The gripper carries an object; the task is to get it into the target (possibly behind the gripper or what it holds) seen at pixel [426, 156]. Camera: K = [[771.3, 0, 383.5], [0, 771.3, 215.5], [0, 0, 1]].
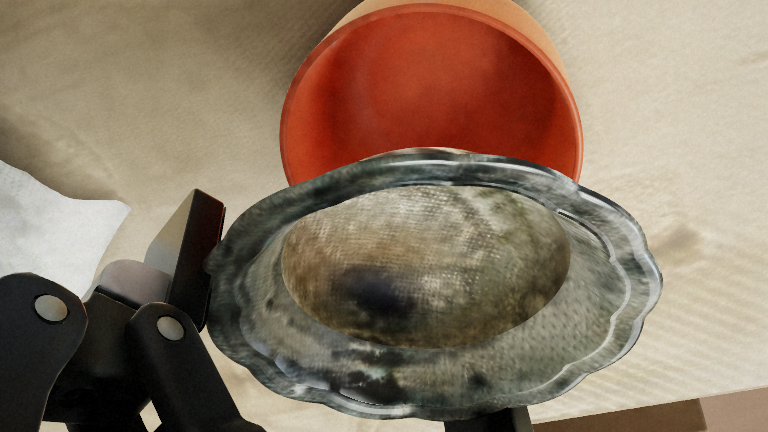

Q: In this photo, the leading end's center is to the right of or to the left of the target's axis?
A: Right
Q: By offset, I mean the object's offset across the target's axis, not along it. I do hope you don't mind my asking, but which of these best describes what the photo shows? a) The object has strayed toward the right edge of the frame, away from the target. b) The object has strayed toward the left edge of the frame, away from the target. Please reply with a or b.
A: a
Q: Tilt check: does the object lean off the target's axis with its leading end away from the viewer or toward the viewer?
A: Toward
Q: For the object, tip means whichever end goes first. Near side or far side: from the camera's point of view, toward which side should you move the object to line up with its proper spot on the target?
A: Near side
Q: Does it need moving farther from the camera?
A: No.
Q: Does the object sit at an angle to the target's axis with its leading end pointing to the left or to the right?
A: Left
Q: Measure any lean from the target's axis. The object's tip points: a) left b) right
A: a
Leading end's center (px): [423, 211]
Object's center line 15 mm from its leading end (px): [426, 264]
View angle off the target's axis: 26°
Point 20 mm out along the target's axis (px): [417, 195]
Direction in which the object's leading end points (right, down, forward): [0.00, -0.74, 0.67]
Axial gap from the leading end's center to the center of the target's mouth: 20 mm
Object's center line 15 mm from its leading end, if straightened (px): [416, 247]
